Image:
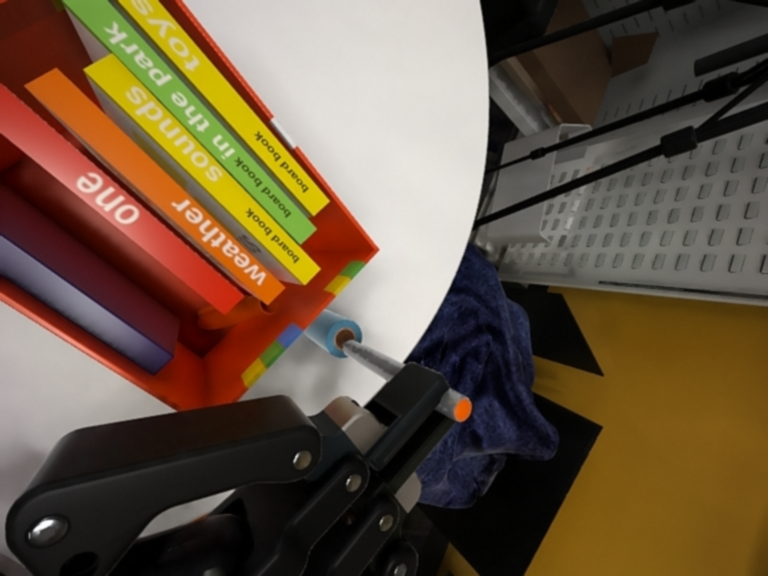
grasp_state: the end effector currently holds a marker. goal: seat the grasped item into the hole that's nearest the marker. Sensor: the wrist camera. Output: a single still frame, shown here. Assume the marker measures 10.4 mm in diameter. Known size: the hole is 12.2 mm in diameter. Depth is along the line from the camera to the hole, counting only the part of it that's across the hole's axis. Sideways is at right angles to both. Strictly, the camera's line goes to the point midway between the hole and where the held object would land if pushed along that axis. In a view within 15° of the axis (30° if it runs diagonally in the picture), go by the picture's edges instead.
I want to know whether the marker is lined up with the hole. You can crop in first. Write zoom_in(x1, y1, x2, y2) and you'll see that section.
zoom_in(290, 300, 390, 400)
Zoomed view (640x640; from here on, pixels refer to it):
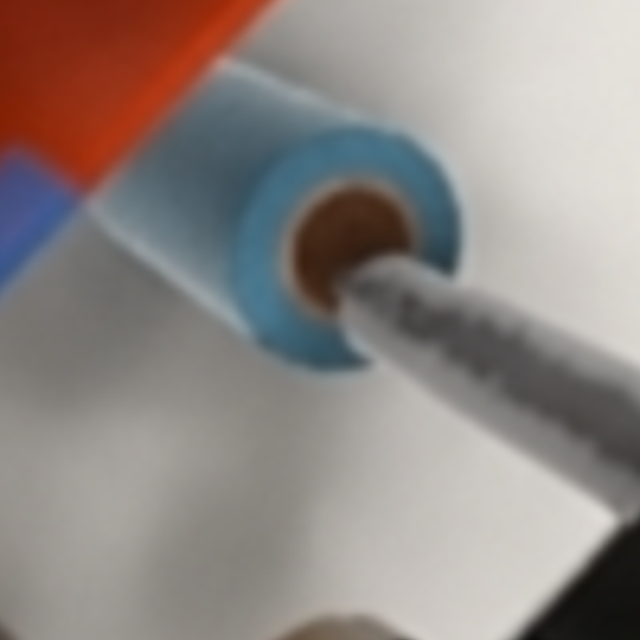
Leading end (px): [340, 279]
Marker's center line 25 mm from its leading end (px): [461, 346]
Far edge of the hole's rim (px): [399, 279]
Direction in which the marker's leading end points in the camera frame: [-0.51, -0.08, 0.86]
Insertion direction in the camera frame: [-0.51, -0.10, 0.86]
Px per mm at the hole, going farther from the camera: 9.2
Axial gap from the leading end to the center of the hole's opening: 5.6 mm
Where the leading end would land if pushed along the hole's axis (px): [317, 264]
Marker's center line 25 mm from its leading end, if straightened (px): [460, 352]

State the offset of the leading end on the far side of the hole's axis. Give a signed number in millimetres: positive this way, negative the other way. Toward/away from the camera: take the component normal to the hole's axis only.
-2.4

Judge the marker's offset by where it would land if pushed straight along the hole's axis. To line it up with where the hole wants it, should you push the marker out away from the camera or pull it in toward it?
Push out

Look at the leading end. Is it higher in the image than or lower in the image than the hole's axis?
Lower

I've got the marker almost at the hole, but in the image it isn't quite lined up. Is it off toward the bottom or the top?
bottom
